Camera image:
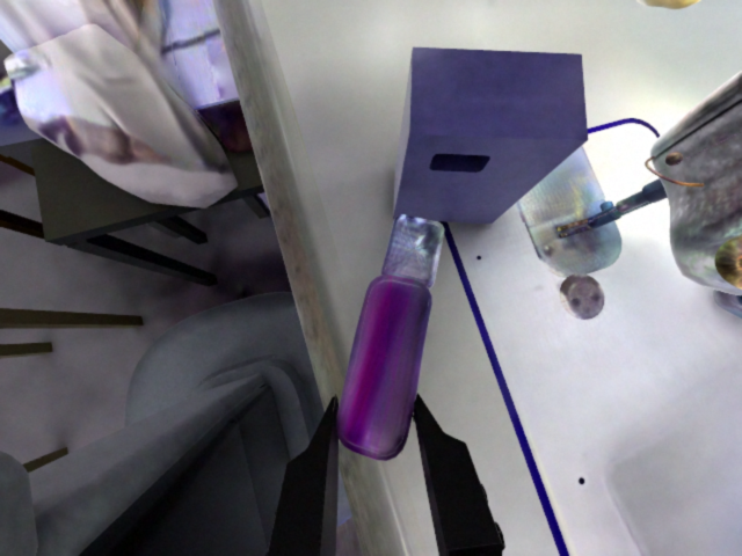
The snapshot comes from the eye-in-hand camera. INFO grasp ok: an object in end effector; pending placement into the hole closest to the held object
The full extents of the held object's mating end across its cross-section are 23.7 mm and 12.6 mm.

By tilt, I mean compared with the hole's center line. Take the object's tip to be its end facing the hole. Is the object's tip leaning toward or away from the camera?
It's leaning away from the camera.
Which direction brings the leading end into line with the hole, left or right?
Right
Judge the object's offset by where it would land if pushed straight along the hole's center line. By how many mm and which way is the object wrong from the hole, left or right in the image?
17.3 mm left
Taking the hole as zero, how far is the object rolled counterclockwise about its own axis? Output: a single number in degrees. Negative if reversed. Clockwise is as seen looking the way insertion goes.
+2
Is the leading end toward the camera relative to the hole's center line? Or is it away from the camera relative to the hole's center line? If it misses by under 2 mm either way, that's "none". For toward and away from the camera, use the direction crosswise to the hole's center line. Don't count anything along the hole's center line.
Away
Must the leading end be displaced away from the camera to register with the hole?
No
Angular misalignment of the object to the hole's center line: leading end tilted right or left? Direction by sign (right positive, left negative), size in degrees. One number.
+9
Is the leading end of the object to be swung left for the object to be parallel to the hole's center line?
Yes
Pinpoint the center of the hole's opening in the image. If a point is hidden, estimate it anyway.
[458, 163]
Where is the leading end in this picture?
[419, 221]
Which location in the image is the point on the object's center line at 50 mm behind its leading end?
[397, 325]
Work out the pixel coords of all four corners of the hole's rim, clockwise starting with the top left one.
[434, 153], [492, 156], [480, 172], [428, 170]
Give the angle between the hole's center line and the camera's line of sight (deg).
60°
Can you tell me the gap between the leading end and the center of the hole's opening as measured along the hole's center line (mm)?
26.0 mm
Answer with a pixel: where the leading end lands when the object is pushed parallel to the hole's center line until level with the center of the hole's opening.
[420, 170]
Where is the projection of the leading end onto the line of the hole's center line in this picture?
[458, 217]
